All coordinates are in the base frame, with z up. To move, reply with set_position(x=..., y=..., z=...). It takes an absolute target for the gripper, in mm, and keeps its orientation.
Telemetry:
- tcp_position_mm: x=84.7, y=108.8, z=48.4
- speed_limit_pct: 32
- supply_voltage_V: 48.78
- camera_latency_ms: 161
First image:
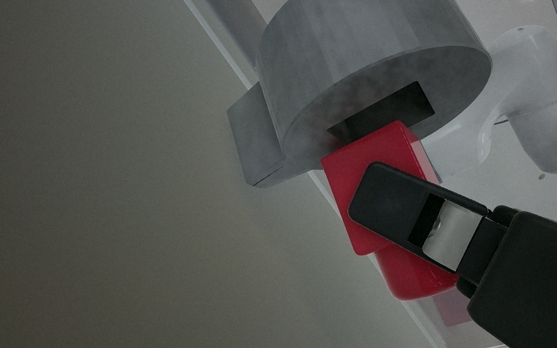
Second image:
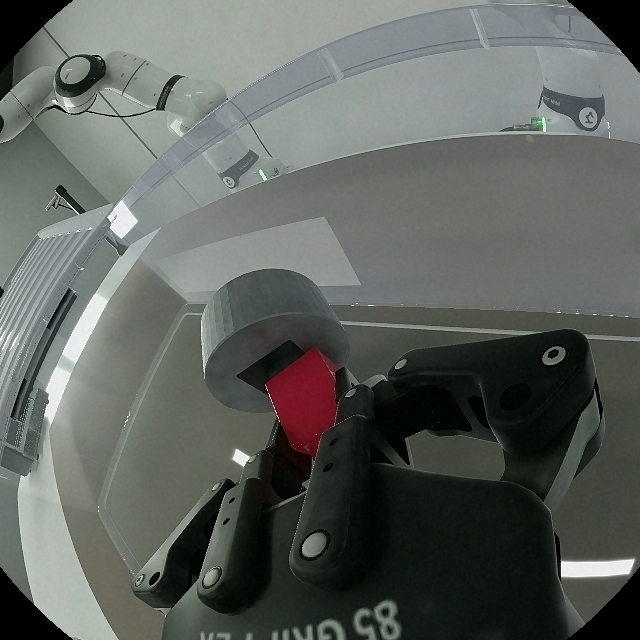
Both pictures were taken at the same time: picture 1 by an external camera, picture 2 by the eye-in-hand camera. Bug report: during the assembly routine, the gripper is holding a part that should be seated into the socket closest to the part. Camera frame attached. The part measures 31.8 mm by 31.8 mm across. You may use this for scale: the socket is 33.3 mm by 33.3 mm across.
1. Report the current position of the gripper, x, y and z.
x=84.7, y=108.8, z=48.4

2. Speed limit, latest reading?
32%
